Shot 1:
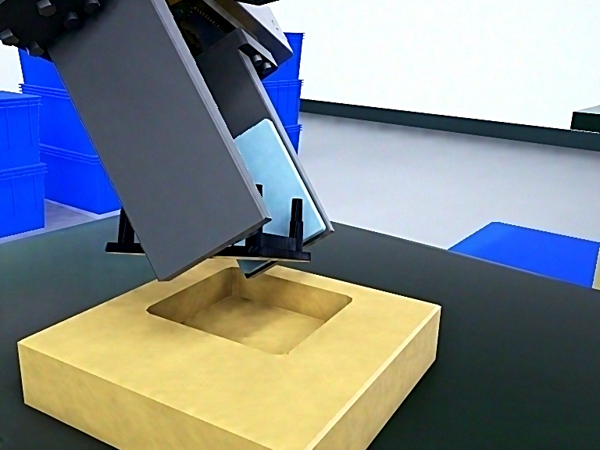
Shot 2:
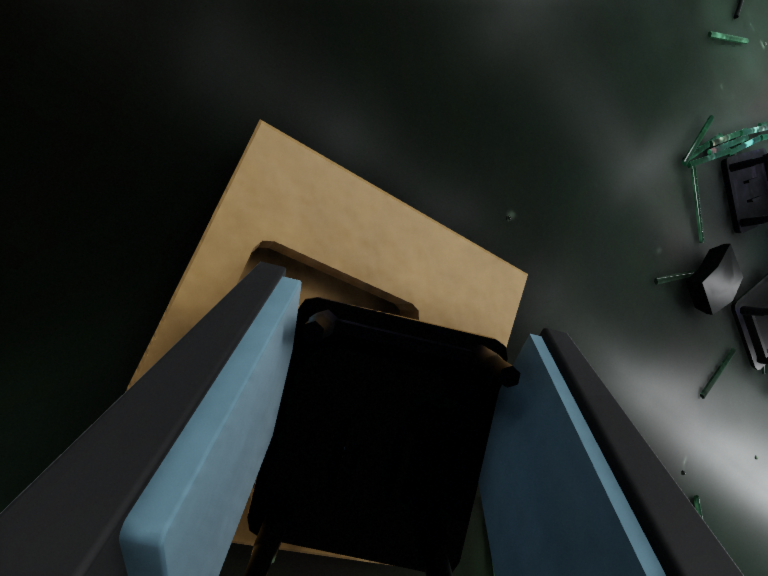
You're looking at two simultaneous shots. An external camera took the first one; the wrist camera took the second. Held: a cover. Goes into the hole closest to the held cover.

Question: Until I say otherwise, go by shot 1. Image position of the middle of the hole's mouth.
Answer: (252, 303)

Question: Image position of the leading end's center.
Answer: (213, 257)

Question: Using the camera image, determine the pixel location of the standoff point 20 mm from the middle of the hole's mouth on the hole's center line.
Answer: (253, 238)

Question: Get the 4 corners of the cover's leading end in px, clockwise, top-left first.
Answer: (98, 252), (257, 257), (315, 262), (182, 257)

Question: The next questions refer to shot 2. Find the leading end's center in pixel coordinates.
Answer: (378, 431)

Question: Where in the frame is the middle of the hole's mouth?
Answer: (309, 371)

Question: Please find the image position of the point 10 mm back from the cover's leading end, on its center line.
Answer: (380, 456)

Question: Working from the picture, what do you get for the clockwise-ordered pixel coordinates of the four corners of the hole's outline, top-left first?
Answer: (259, 233), (423, 308), (356, 499), (156, 457)

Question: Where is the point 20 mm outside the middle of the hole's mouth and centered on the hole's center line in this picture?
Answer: (335, 392)

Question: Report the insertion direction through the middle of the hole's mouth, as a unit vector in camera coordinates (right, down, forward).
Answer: [-0.41, 0.04, 0.91]

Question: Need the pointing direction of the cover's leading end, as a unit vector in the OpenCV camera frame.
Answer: [-0.04, 0.00, 1.00]

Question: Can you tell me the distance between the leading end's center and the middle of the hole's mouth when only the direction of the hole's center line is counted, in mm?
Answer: 17.0

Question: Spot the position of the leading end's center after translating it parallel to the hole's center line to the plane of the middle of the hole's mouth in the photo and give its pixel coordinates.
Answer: (349, 407)

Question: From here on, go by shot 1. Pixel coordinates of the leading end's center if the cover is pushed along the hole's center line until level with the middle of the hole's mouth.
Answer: (214, 314)

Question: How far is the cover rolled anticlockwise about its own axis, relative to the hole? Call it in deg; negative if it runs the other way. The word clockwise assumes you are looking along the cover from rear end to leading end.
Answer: 9

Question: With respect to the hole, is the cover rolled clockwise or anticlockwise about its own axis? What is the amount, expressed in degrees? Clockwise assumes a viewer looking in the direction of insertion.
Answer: 9° anticlockwise

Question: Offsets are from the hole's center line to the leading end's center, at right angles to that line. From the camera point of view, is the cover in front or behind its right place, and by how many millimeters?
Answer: In front, 6.7 mm

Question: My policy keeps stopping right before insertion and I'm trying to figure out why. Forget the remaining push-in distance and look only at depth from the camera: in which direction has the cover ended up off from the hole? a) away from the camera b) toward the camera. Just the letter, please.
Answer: b

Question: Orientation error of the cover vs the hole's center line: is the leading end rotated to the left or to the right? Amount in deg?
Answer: 3° left

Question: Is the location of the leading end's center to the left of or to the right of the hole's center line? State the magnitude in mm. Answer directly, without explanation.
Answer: 10.8 mm left

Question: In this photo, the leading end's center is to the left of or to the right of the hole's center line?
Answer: Left

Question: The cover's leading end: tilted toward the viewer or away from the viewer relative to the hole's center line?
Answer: Toward
